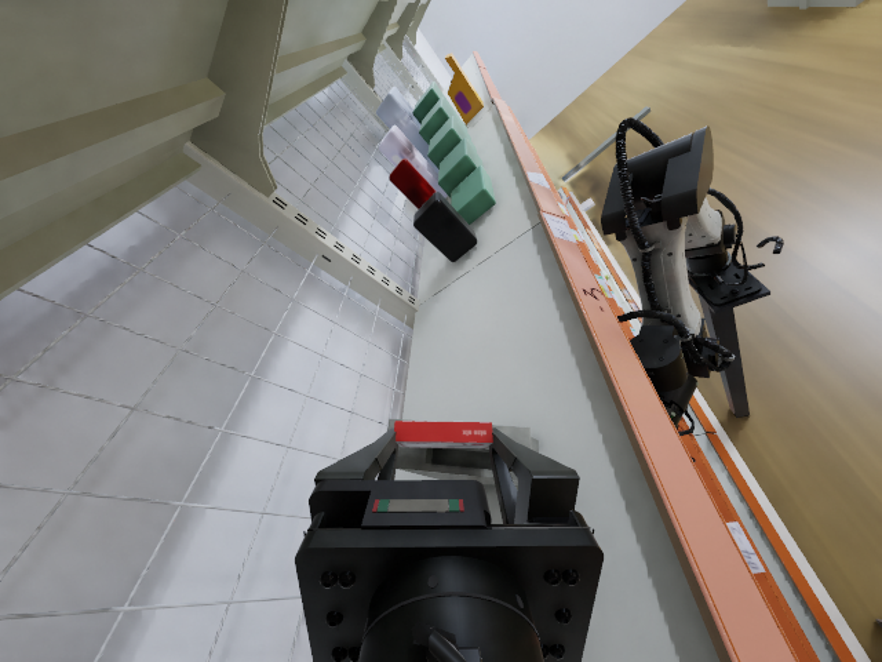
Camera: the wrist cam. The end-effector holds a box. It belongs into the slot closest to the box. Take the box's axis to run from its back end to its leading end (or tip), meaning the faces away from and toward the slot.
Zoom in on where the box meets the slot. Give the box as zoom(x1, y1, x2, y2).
zoom(340, 330, 550, 540)
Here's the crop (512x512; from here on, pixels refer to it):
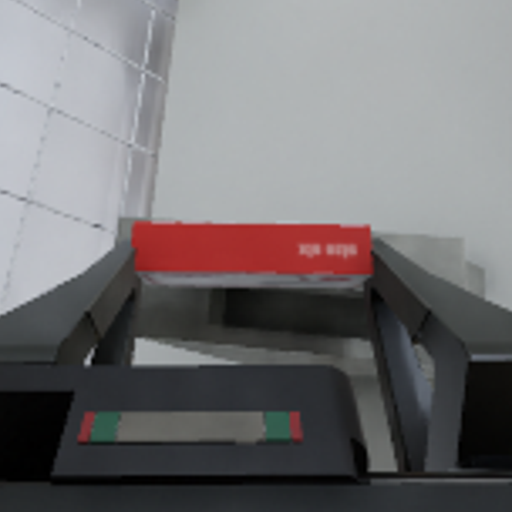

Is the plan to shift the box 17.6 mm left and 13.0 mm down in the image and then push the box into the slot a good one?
Not yet. That move goes the wrong way. Swing the box's back end 10.6 deg left, pivoting on its leading end. Turn it 4.5 deg clockwise, as seen from its back end. Shift the box 17.6 mm right and 13.0 mm down in the image. Then guide it straight in.

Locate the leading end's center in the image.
(251, 265)

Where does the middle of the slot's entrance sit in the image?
(311, 310)

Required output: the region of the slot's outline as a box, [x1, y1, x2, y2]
[207, 279, 420, 345]

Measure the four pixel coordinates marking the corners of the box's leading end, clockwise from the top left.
(151, 242), (353, 245), (355, 288), (147, 285)

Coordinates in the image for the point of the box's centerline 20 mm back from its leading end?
(251, 256)

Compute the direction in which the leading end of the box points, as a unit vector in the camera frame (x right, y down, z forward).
[0.01, 0.48, 0.88]

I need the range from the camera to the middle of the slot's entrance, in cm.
22.9 cm

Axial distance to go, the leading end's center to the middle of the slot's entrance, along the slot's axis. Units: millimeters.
Unclear when looking along the axis: probably 0 to 17 mm. A look from the side would settle it.

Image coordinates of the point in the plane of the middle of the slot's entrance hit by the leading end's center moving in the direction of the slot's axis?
(255, 268)

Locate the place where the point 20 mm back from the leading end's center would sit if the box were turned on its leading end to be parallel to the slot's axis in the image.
(238, 255)
